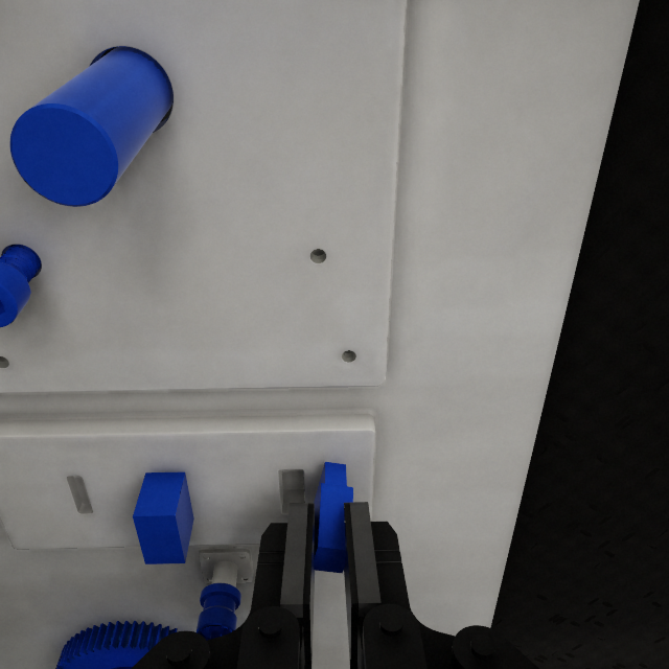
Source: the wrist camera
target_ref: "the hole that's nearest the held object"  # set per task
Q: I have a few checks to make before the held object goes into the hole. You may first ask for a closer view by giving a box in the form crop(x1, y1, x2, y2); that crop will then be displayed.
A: crop(240, 420, 420, 600)
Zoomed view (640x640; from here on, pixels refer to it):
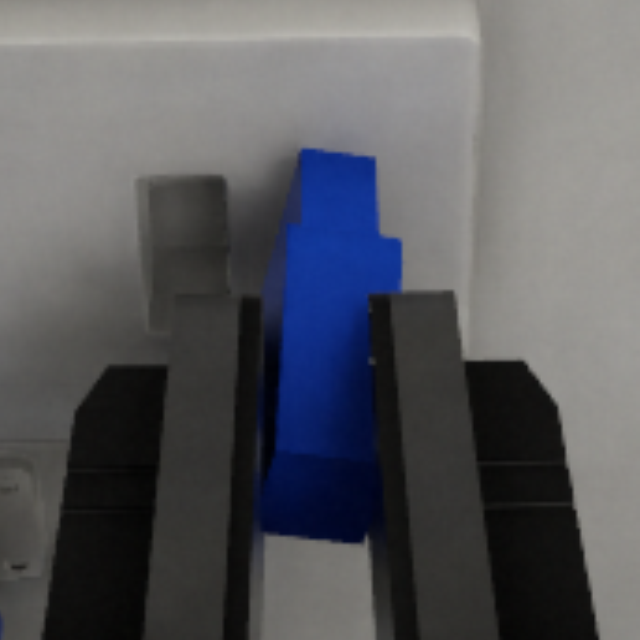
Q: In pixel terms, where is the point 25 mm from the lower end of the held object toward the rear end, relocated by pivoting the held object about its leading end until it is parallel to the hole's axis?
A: (322, 481)
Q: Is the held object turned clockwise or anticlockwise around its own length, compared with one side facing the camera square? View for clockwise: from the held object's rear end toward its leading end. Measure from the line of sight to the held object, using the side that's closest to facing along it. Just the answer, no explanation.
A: clockwise
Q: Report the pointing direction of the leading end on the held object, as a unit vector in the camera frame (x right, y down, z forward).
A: [-0.02, -0.55, 0.83]
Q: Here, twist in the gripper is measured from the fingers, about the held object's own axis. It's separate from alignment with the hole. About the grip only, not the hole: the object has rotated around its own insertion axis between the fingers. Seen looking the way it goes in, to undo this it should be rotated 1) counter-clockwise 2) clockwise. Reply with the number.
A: 1
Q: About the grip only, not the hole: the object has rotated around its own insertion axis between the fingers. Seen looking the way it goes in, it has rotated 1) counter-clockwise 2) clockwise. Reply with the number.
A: 2
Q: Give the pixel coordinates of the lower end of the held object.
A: (316, 229)
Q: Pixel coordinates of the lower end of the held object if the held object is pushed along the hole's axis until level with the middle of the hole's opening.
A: (316, 213)
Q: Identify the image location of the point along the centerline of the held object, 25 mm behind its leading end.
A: (319, 479)
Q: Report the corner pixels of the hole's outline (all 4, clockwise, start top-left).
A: (134, 178), (225, 176), (231, 332), (145, 334)
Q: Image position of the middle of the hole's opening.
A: (184, 257)
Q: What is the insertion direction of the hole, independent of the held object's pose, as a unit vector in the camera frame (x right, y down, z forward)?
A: [-0.03, -0.56, 0.83]
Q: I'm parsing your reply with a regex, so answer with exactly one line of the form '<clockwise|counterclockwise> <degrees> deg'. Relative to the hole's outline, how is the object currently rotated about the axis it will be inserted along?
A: clockwise 12 deg
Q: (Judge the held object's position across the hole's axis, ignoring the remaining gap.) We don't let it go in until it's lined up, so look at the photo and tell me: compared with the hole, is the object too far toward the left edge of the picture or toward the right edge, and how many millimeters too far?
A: Toward the right edge, 11.2 mm
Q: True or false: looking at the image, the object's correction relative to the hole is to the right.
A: False
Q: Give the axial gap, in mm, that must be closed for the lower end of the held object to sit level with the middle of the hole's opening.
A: 1.8 mm
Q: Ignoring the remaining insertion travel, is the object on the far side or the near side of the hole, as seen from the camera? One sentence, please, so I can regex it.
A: It is on the near side.
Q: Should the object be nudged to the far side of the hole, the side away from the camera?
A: Yes
